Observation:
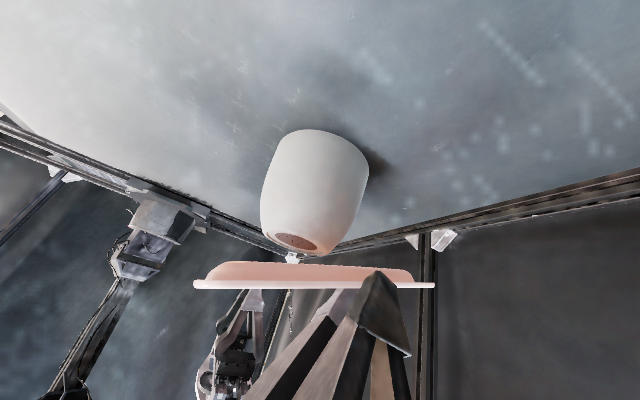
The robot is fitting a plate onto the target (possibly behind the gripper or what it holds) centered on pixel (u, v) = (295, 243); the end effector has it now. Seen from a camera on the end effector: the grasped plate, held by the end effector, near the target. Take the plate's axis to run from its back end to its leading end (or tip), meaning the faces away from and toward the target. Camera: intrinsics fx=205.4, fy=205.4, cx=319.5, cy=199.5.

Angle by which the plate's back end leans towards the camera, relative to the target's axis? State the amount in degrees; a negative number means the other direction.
-4

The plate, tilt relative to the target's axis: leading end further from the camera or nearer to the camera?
Nearer

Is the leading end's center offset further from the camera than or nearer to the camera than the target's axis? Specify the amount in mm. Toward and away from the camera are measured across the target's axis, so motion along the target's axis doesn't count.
Can't tell exactly from this view: somewhere between 26 mm nearer and 7 mm nearer. A closer look or another angle would help.

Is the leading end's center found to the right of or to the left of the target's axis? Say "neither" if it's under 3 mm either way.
neither

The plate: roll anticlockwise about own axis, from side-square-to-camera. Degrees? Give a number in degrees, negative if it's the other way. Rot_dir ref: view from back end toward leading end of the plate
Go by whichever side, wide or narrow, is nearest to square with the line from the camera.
-20

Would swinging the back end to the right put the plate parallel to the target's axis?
No

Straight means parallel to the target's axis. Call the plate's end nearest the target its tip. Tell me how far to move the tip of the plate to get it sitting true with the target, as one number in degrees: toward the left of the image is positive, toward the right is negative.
-16°
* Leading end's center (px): [287, 271]
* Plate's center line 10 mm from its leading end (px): [286, 282]
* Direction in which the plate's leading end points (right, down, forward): [0.01, -0.93, 0.37]
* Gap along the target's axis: 31 mm
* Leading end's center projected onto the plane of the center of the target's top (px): [297, 241]
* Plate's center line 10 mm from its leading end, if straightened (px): [283, 281]
